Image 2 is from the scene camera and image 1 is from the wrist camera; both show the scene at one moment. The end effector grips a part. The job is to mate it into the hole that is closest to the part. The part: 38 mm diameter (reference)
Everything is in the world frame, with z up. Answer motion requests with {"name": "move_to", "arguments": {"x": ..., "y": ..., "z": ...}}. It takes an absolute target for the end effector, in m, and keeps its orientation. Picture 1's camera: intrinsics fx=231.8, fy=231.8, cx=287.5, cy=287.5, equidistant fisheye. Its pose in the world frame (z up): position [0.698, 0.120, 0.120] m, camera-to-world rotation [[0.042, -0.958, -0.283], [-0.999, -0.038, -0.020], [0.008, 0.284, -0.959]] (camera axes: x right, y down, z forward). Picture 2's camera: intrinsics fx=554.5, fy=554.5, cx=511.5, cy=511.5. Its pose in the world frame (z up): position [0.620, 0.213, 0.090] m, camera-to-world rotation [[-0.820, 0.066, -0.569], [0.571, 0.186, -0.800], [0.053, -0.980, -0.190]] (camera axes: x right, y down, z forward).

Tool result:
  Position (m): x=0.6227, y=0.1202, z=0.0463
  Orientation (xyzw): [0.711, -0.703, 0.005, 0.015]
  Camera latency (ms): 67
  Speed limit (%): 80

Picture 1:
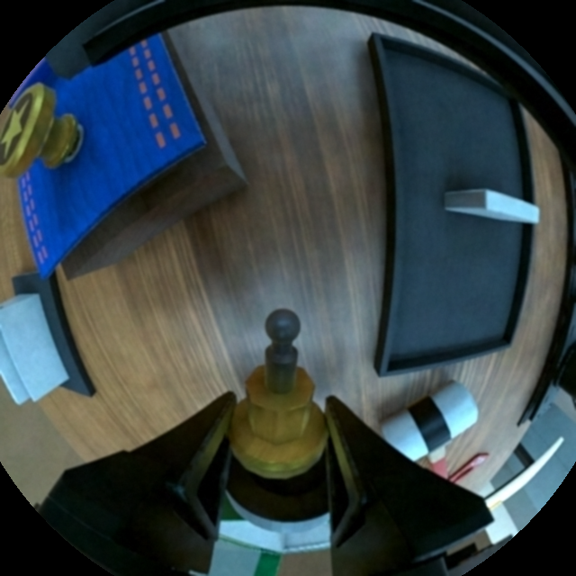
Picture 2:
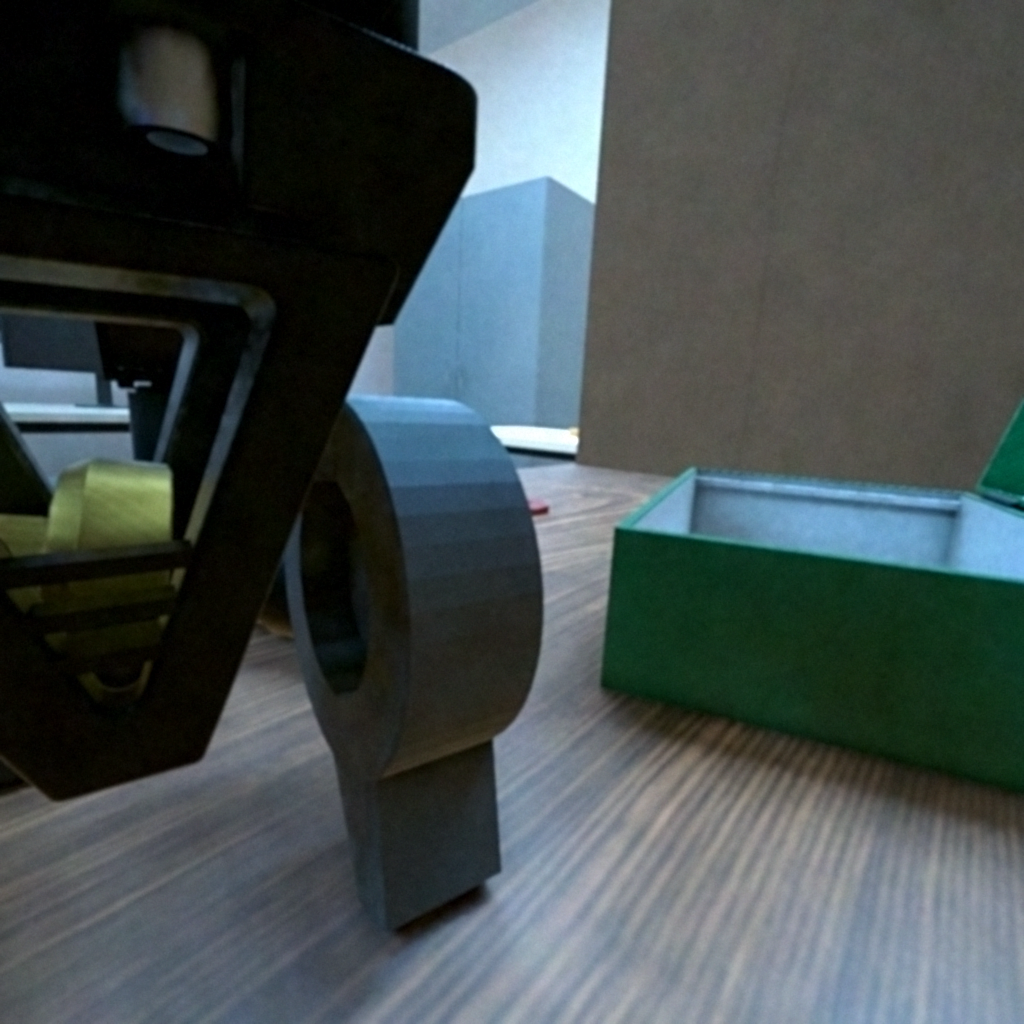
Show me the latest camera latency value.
67 ms

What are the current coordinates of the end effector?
x=0.6227, y=0.1202, z=0.0463

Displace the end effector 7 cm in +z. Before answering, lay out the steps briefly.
Now at x=0.6227, y=0.1202, z=0.0463
Move by x=0.0000, y=0.0000, z=0.0700
x: 0.6227 + 0.0000 = 0.6227
y: 0.1202 + 0.0000 = 0.1202
z: 0.0463 + 0.0700 = 0.1163
Answer: {"name": "move_to", "arguments": {"x": 0.6227, "y": 0.1202, "z": 0.1163}}
